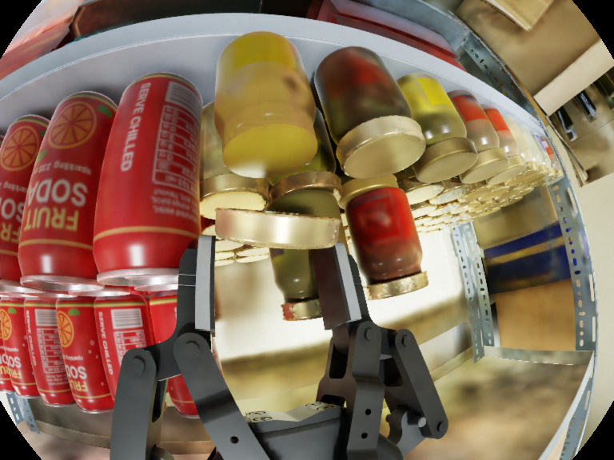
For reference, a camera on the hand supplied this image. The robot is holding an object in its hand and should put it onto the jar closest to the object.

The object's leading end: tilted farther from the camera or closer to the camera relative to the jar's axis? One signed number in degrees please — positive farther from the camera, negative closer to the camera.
-20

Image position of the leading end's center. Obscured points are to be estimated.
(278, 212)

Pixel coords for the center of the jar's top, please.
(270, 155)

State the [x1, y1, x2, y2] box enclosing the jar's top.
[222, 123, 317, 178]

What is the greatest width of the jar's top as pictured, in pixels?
96

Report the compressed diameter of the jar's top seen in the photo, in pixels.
52

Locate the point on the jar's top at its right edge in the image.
(318, 148)

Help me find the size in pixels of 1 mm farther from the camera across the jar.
1.2

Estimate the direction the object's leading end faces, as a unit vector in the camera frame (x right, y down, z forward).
[0.09, -0.99, -0.08]

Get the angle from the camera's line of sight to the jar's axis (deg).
57

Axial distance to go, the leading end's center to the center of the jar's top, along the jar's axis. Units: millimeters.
28.0 mm

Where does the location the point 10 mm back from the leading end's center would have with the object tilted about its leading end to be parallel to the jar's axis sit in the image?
(282, 236)

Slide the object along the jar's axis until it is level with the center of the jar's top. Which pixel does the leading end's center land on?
(269, 154)
